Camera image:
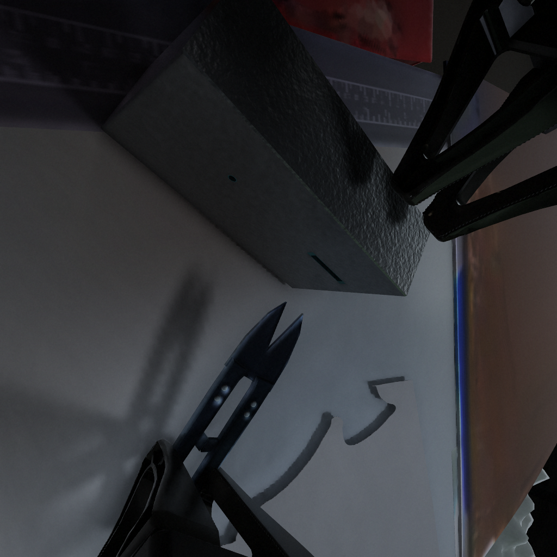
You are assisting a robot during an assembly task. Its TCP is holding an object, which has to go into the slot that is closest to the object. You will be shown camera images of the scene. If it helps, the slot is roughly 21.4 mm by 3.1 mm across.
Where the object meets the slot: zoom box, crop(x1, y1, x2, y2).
crop(160, 160, 450, 450)
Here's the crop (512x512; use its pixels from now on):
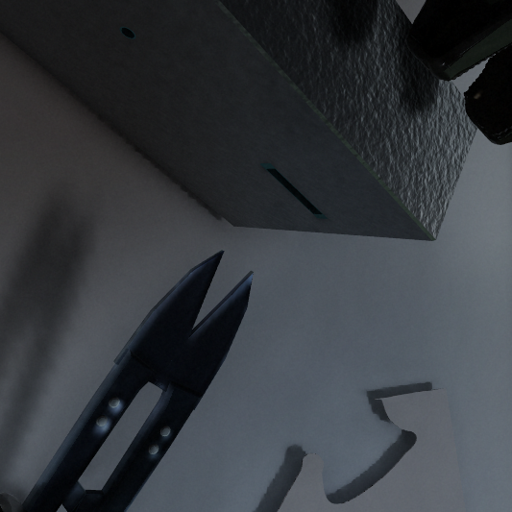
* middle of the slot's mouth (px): [295, 192]
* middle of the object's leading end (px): [237, 260]
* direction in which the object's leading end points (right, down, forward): [0.55, -0.83, 0.11]
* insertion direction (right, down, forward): [0.43, -0.85, 0.32]
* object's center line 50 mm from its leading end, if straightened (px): [146, 454]
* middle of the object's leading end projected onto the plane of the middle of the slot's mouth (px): [273, 184]

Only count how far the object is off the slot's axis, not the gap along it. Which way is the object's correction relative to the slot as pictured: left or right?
Right

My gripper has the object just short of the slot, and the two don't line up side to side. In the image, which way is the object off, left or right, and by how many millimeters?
Left, 6 mm

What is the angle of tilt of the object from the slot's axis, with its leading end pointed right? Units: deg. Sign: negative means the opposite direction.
8.2

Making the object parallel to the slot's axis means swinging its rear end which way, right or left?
right

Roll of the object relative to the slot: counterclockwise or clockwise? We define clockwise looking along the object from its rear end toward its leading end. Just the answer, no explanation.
counterclockwise

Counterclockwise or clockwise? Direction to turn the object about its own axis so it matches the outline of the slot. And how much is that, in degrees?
clockwise, 13.3 degrees

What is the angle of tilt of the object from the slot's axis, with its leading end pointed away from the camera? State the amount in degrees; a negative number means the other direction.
-11.8

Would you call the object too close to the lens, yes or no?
No

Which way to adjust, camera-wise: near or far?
Near.
